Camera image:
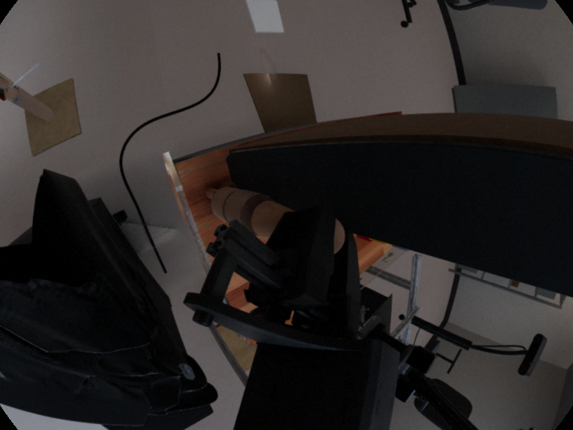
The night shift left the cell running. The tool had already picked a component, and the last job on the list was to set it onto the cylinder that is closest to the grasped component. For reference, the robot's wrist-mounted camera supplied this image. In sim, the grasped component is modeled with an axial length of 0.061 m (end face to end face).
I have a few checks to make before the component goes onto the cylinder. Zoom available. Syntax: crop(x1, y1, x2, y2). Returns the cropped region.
crop(220, 150, 370, 300)
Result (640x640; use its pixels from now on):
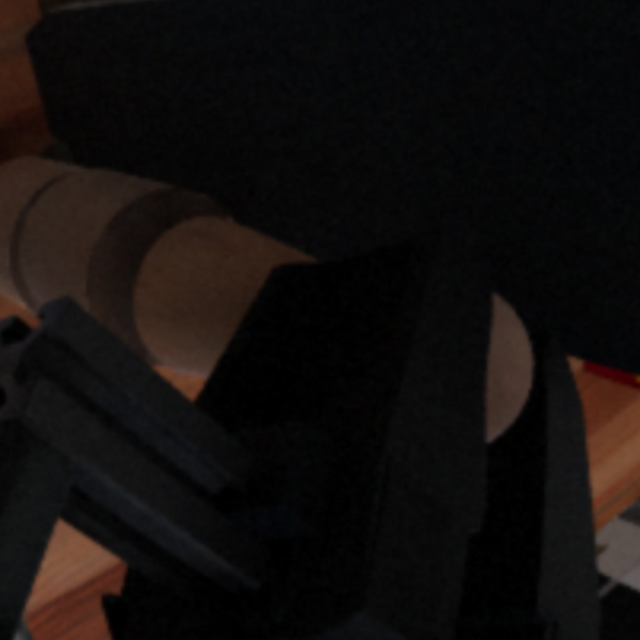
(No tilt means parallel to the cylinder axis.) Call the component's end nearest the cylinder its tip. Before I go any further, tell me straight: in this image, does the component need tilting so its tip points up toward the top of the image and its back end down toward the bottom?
Yes
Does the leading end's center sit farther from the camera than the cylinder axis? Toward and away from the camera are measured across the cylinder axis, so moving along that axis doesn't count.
Yes
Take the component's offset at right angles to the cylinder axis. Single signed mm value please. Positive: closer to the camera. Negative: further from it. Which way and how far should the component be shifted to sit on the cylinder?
2.4
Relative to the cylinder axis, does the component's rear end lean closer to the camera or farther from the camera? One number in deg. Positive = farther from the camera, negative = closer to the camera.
+2
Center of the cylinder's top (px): [169, 278]
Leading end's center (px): [201, 295]
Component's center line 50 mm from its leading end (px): [439, 364]
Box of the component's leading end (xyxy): [132, 216, 265, 372]
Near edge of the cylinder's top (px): [92, 246]
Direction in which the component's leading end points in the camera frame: [-0.61, -0.14, 0.78]
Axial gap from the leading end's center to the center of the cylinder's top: 6.8 mm
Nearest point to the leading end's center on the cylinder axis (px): [190, 287]
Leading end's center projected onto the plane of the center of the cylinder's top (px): [180, 286]
